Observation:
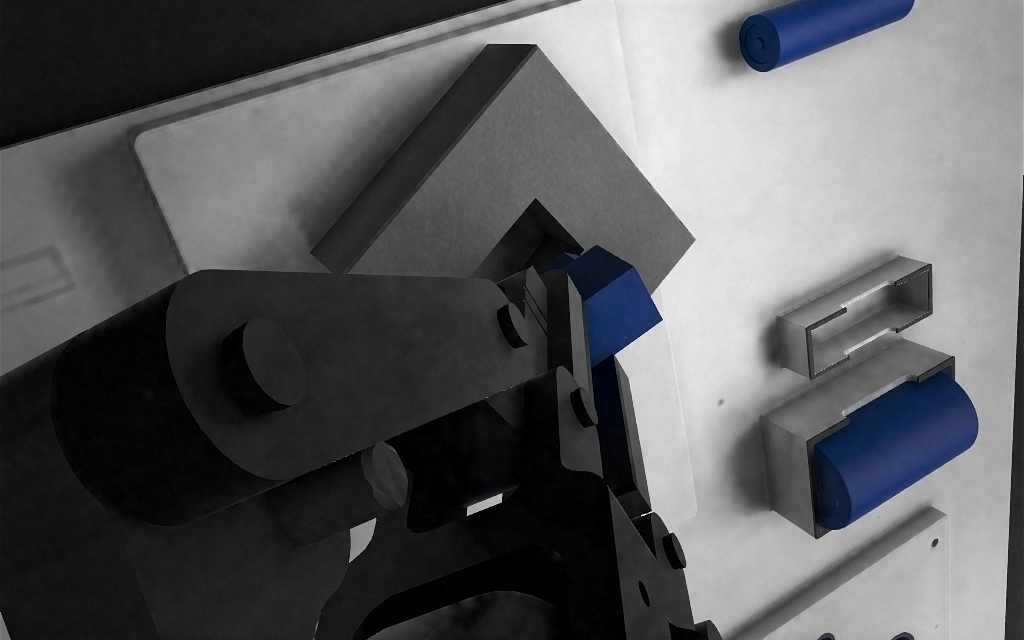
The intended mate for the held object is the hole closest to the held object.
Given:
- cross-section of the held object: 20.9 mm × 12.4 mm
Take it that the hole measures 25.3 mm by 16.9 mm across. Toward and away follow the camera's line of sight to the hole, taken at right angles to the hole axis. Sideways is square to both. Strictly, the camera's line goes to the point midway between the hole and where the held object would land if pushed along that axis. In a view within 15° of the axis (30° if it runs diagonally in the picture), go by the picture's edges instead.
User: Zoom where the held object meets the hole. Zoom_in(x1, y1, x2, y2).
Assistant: zoom_in(340, 110, 680, 450)
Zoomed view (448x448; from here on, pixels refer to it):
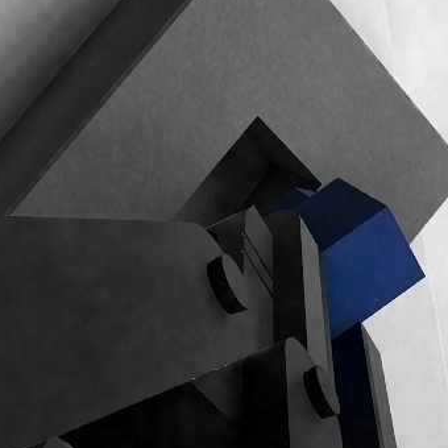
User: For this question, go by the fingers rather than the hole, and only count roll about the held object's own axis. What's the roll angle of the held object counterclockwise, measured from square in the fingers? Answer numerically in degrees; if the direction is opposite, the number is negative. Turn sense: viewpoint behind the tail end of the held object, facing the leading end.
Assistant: 0
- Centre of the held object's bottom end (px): (274, 231)
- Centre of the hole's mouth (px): (239, 213)
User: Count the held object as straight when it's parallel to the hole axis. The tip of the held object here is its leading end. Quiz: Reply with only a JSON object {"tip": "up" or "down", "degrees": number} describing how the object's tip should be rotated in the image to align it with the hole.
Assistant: {"tip": "down", "degrees": 5}
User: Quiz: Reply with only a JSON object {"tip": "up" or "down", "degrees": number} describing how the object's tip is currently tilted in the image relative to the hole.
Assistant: {"tip": "up", "degrees": 5}
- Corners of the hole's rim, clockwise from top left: (257, 115), (322, 184), (221, 306), (150, 244)
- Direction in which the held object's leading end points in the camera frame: [-0.32, -0.32, 0.89]
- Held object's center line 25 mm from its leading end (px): (341, 284)
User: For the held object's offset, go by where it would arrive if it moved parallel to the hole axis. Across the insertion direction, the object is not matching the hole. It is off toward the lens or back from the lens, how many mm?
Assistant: Back from the lens, 5.4 mm.
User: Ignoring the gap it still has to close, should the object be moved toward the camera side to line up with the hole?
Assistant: Yes
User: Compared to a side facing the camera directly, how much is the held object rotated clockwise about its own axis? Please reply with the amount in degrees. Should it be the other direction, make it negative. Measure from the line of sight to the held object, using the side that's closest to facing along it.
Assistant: 18
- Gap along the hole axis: 0.30 cm
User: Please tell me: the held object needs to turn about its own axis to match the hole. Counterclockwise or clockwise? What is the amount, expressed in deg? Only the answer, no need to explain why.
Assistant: Counterclockwise, 14°
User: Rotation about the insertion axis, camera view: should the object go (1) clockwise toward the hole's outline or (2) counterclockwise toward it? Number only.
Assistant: 2
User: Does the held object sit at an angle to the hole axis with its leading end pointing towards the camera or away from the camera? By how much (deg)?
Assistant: Away, 7°
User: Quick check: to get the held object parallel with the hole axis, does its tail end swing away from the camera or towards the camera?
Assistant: Away
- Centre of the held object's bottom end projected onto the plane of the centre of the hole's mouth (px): (265, 226)
